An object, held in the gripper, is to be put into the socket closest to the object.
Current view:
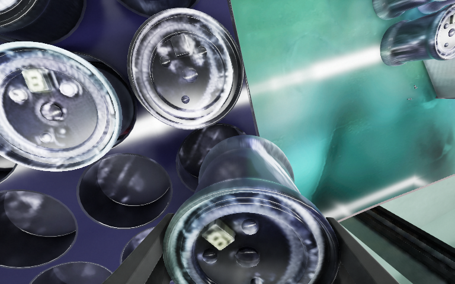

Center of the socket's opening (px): [217, 161]
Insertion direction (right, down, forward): [-0.25, -0.26, 0.93]
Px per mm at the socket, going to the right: 1.0
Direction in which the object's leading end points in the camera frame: [0.08, -0.30, 0.95]
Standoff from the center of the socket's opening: 35.5 mm
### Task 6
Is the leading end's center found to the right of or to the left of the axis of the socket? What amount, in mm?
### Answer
Right, 15.5 mm
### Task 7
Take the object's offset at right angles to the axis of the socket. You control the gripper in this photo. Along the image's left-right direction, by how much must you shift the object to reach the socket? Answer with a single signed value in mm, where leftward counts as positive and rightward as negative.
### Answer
+15.5 mm
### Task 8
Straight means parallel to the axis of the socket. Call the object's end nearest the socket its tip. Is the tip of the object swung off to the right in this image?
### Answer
Yes.
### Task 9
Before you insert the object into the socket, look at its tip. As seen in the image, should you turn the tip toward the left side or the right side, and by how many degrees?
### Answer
The left side, 19 degrees
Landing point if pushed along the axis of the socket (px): [232, 160]
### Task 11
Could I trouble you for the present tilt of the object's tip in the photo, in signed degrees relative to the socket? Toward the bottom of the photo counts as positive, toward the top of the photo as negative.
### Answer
-2°
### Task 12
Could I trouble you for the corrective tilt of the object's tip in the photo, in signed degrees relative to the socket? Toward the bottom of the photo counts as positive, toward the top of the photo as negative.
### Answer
+2°
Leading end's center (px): [245, 177]
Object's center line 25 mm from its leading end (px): [245, 195]
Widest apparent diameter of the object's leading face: 89 px
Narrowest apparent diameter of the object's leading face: 79 px
